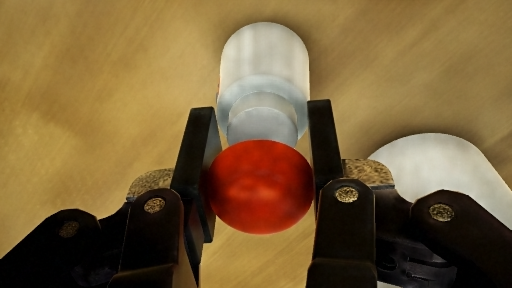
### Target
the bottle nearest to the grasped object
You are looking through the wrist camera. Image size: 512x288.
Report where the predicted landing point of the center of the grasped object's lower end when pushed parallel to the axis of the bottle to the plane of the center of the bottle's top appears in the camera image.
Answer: [262, 144]
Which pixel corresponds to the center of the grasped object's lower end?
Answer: [260, 180]
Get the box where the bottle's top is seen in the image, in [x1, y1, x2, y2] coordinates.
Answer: [226, 108, 297, 165]
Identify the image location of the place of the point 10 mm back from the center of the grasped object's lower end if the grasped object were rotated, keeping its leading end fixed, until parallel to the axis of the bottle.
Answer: [259, 205]
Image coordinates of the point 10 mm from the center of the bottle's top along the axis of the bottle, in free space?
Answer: [261, 159]
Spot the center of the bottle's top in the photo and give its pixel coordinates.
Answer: [261, 138]
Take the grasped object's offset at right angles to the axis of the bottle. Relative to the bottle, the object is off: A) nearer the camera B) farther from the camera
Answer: B
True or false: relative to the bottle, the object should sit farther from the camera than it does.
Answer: False
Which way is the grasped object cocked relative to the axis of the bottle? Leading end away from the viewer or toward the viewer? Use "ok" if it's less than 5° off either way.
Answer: ok
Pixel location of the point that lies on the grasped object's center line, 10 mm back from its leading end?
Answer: [259, 206]
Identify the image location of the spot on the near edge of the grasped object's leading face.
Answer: [262, 138]
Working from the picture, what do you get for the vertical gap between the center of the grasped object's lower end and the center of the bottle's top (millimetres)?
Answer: 16.4 mm
